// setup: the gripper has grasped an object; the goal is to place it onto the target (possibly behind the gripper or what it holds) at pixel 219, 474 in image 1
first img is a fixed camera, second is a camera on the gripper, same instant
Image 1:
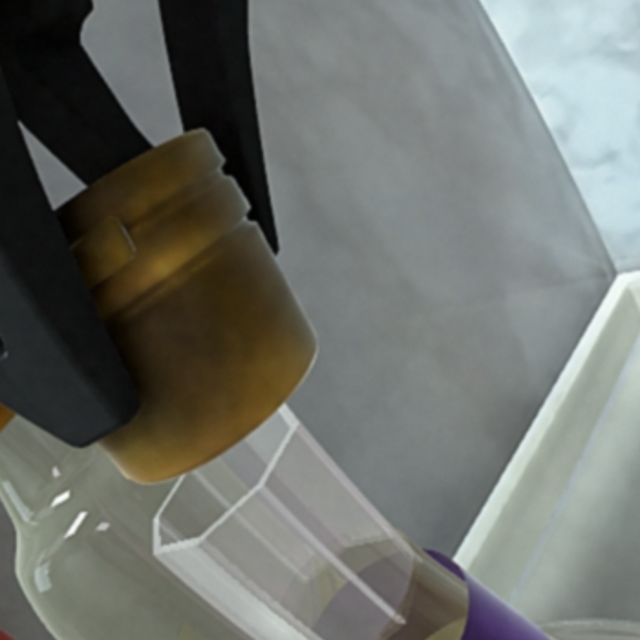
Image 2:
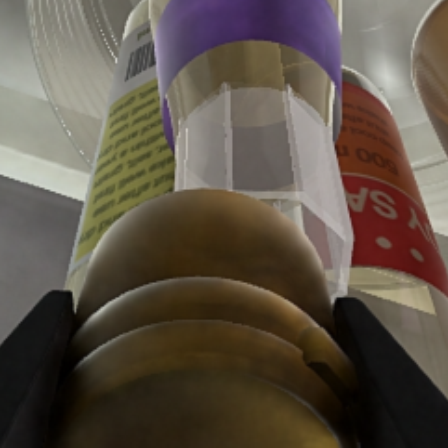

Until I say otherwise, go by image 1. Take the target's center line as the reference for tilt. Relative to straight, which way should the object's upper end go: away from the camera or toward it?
Its upper end should go away from the camera.
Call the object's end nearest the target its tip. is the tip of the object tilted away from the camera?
yes
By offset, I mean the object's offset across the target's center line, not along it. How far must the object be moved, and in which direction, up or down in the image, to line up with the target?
7 mm down
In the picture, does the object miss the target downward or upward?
It misses upward in the picture.
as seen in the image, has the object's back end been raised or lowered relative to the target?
it's been raised.
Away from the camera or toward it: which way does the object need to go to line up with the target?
toward
